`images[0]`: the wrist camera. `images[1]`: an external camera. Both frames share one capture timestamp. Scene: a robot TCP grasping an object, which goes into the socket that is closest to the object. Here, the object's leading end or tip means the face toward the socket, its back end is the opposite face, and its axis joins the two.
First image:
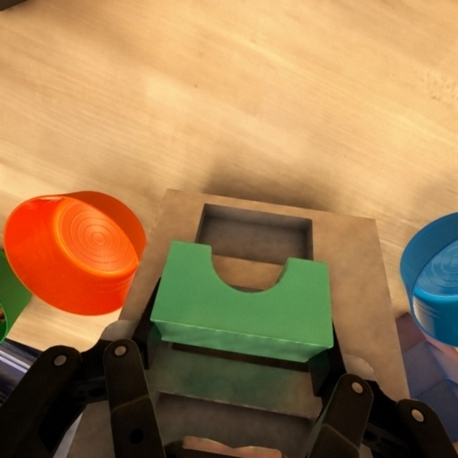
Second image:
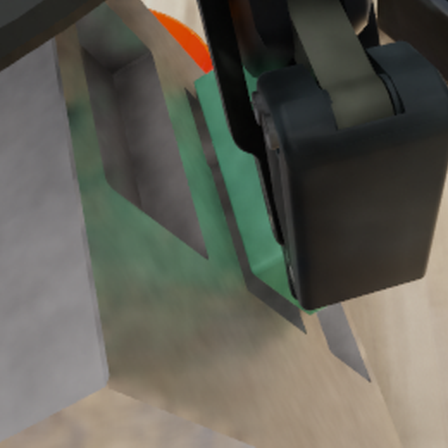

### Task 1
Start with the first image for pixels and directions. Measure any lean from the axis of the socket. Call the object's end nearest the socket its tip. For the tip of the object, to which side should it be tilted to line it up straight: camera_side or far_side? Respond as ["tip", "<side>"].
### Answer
["tip", "camera_side"]

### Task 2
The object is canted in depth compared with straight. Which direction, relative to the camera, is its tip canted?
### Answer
Away from the camera

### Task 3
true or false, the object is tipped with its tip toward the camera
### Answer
false

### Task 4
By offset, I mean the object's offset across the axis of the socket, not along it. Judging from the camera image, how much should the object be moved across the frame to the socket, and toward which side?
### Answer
5.1 mm toward the right

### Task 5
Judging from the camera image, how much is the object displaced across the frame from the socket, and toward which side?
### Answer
5.1 mm toward the left

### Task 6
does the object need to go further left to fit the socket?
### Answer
no

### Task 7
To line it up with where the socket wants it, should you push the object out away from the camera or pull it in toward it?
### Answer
Pull in
